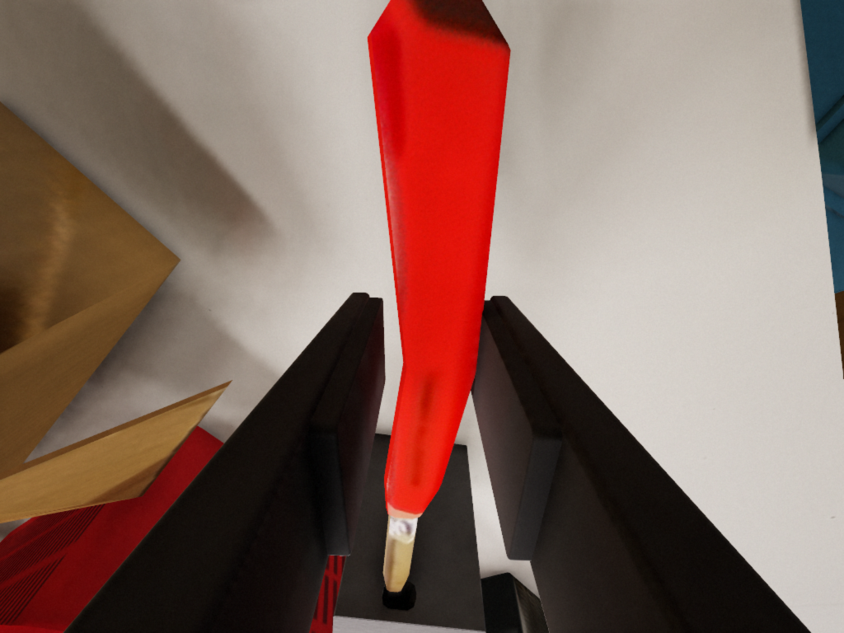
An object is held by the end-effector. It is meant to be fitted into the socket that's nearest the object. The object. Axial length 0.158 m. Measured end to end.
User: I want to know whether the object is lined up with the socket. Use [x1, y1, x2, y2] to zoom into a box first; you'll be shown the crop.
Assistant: [340, 523, 450, 633]
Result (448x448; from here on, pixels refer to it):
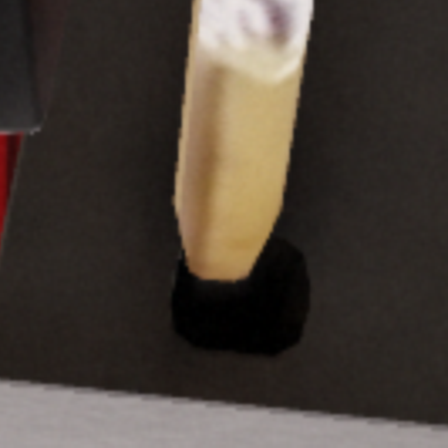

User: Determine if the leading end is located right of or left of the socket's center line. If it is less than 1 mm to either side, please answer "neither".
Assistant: left

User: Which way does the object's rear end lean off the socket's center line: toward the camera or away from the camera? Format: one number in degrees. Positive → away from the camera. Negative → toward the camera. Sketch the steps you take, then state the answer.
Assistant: If it were straight, the object would be seen about 19° from end-on
It's seen about 26° from end-on
Its rear end leans 26 - 19 = 7° away from the camera, so its leading end points toward the camera
Final answer: +7

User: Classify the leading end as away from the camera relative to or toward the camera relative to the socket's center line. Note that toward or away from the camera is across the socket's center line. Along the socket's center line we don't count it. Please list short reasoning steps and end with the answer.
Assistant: Leading end at [220, 254], socket at [240, 291]
Gap along the axis ≈ 1.1 mm
Pushed straight in, it lands at [219, 259]
Its miss has a component of 21.1 px away from the camera
Scale that way ≈ 14.19 px/mm
Offset = 21.1 / 14.19 = 1.5 mm
Final answer: away

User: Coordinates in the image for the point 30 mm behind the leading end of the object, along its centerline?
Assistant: [242, 34]

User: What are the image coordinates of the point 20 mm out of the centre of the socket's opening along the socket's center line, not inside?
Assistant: [270, 188]

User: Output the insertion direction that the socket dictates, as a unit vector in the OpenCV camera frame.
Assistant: [-0.16, 0.85, 0.51]

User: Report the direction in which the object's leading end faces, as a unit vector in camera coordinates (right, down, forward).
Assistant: [-0.09, 0.91, 0.40]

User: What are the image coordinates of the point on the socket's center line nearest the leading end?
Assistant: [241, 285]
